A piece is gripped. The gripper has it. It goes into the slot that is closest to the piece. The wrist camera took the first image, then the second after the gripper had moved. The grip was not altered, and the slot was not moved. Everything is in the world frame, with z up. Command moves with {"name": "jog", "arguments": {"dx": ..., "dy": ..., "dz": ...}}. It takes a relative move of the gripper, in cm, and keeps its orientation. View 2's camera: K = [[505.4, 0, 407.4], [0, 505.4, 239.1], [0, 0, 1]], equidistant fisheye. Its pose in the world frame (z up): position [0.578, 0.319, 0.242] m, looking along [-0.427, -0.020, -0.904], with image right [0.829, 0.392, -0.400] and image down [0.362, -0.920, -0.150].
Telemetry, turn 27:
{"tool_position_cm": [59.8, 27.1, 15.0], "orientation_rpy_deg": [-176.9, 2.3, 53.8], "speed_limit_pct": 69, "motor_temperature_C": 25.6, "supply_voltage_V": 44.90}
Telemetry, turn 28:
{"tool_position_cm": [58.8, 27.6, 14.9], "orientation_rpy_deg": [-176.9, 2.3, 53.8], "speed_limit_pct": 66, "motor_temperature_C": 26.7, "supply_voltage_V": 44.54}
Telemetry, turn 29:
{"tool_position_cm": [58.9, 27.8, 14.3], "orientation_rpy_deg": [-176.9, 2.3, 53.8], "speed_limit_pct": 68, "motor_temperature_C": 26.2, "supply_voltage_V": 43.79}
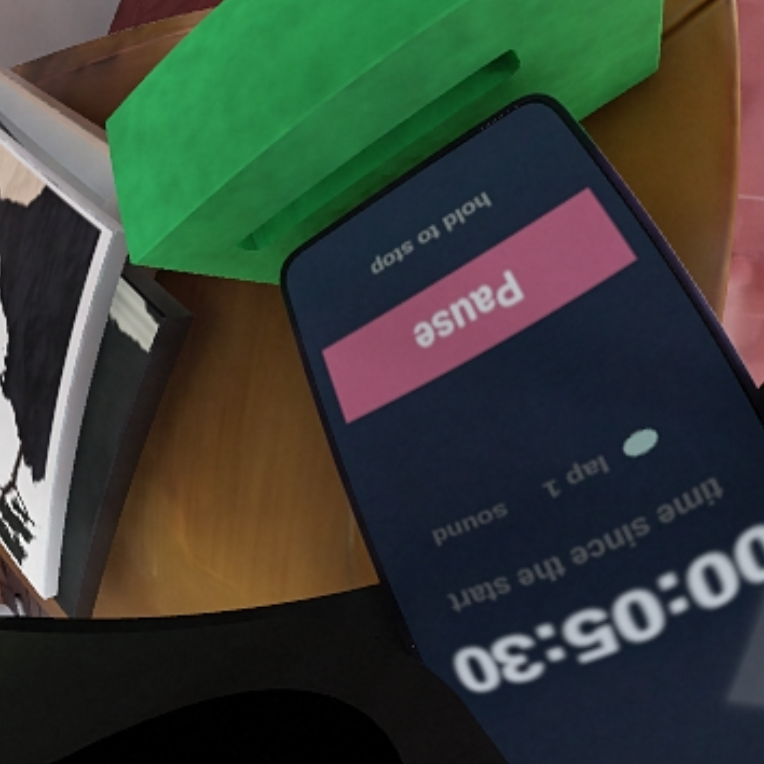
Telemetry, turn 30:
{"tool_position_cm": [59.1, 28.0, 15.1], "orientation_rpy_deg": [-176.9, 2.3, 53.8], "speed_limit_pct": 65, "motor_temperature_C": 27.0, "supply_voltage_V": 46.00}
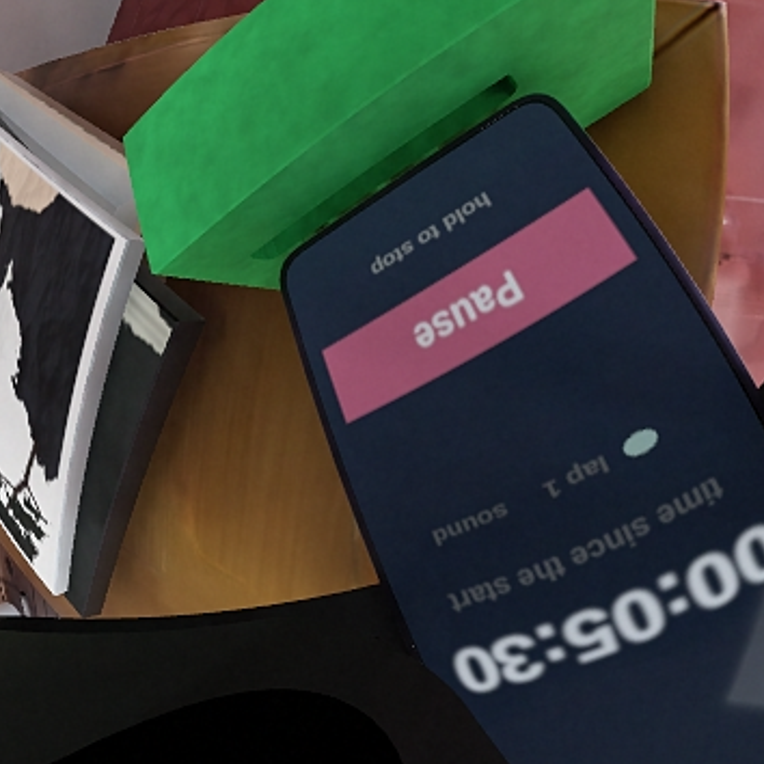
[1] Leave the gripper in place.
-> {"name": "jog", "arguments": {"dx": 0.0, "dy": 0.0, "dz": 0.0}}
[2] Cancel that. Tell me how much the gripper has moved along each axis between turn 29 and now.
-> [0.2, 0.2, 0.8]
